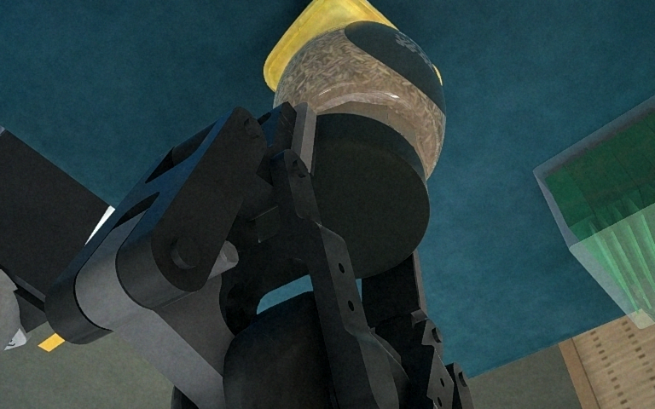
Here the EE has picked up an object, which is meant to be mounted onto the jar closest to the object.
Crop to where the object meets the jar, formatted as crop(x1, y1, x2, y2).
crop(200, 10, 480, 290)
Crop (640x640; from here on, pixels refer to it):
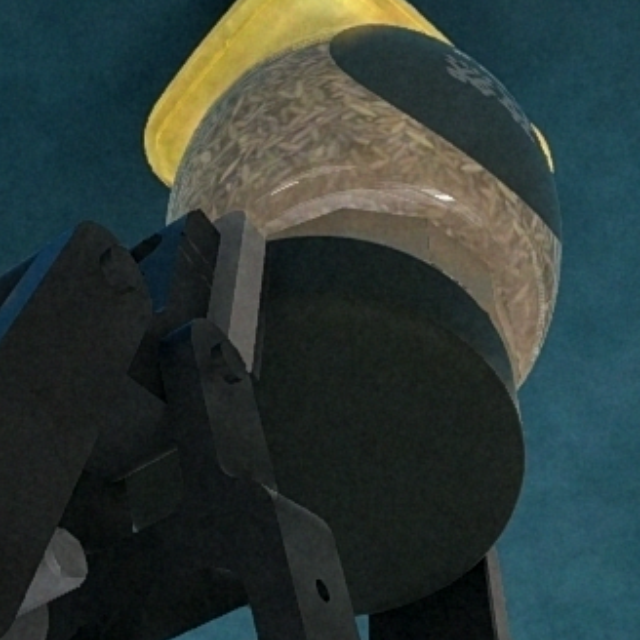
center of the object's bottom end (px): [319, 402]
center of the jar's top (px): [361, 390]
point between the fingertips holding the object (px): [324, 421]
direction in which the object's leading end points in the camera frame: [0.05, -0.62, 0.79]
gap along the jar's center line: 16.9 mm
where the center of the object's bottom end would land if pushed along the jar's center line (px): [322, 347]
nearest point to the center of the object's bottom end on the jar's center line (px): [361, 447]

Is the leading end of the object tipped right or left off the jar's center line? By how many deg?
0°

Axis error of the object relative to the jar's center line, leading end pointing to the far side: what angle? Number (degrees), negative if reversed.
-1

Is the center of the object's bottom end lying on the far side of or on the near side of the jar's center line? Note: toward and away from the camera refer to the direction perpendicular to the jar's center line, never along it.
near side

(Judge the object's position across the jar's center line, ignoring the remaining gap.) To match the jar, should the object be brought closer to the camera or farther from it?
Farther

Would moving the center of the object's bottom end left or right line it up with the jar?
right
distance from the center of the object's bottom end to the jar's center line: 11.5 mm
